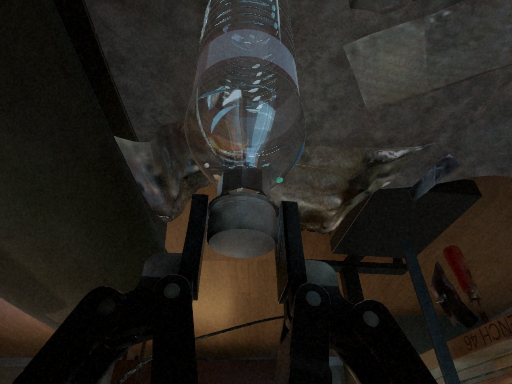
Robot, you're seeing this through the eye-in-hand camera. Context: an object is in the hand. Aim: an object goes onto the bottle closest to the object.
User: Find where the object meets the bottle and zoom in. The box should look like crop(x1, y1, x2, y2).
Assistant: crop(170, 150, 290, 270)
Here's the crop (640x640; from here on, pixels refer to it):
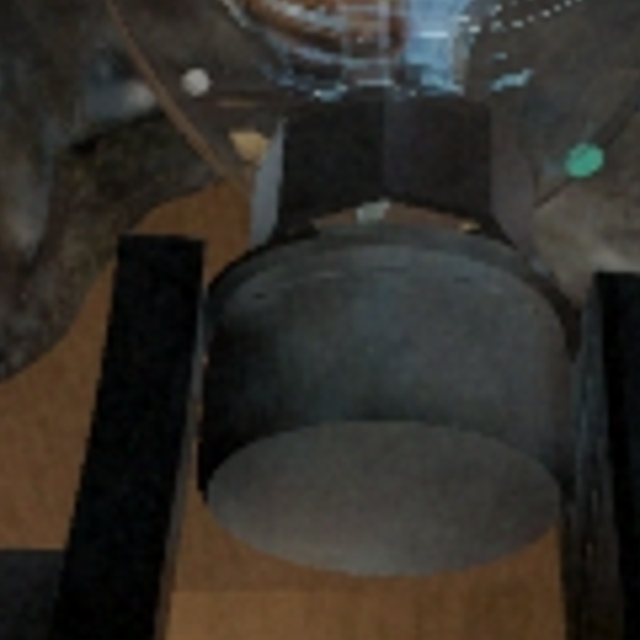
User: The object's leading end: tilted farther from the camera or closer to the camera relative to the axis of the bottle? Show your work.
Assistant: If it were straight, the object would be seen about 55° from end-on
It's seen about 59° from end-on
Its rear end leans 59 - 55 = 4° farther from the camera, so its leading end points closer to the camera
So: closer
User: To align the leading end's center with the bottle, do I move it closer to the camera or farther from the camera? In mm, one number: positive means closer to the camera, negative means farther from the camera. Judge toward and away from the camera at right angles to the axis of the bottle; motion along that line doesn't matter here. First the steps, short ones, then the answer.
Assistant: Leading end at (390, 326), bottle at (391, 280)
Gap along the axis ≈ 7.7 mm
Pushed straight on, it lands at (392, 249)
Its miss has a component of 31.0 px closer to the camera
Scale that way ≈ 7.18 px/mm
Offset = 31.0 / 7.18 = 4.3 mm
So: -4.3
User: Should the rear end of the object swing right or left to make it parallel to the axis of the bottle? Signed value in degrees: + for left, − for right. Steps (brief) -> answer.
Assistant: Leading end at (390, 326)
10 mm back along its center line: (386, 437)
If it were straight, that would be at (387, 433)
The difference has a component of 0.6 px left
At about 13.04 px/mm, that's 0.6 / 13.04 = 0.0 mm
Its rear end leans asin(0.0 / 10) = 0° that way
So: 0
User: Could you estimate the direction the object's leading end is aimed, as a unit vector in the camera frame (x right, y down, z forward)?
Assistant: [0.01, -0.83, 0.56]
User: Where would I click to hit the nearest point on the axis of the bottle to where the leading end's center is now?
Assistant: (389, 356)
